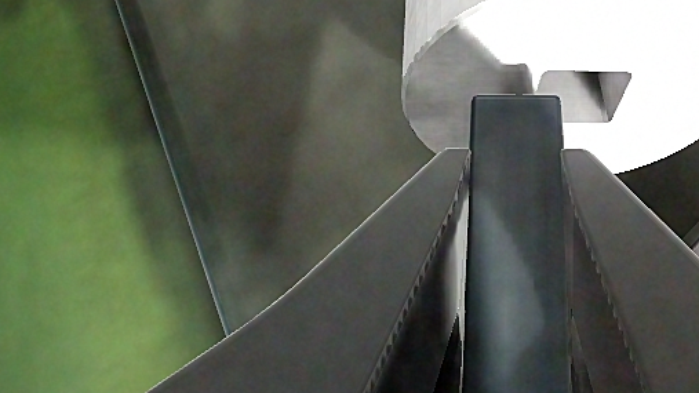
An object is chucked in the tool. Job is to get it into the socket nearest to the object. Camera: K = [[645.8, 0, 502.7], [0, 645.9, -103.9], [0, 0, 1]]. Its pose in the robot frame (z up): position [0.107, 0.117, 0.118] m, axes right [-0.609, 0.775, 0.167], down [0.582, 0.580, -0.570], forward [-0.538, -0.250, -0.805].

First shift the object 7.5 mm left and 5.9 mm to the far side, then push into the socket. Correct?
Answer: Not yet. That move goes the wrong way. Swing the object's back end 6° right and 12° to the near side, pivoting on its leading end. Roll it 10° clockwise, as seen from its back end. Shift the object 7.5 mm right and 5.9 mm to the far side. Then slide it straight in.
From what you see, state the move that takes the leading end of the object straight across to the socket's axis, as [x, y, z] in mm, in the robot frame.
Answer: [-5.0, 7.3, -3.5]
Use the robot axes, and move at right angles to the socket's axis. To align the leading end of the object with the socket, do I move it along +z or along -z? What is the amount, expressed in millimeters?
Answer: -z, 3.5 mm
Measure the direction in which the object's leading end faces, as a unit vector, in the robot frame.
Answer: [-0.79, -0.61, -0.03]
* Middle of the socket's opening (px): x=578, y=98
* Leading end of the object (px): x=516, y=108
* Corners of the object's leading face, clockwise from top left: x=470, y=92, x=562, y=92, x=557, y=122, x=475, y=122
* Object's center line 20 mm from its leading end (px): x=517, y=317
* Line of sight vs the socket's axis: 58°
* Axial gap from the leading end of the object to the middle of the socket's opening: 3.8 mm
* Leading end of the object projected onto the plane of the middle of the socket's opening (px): x=513, y=79
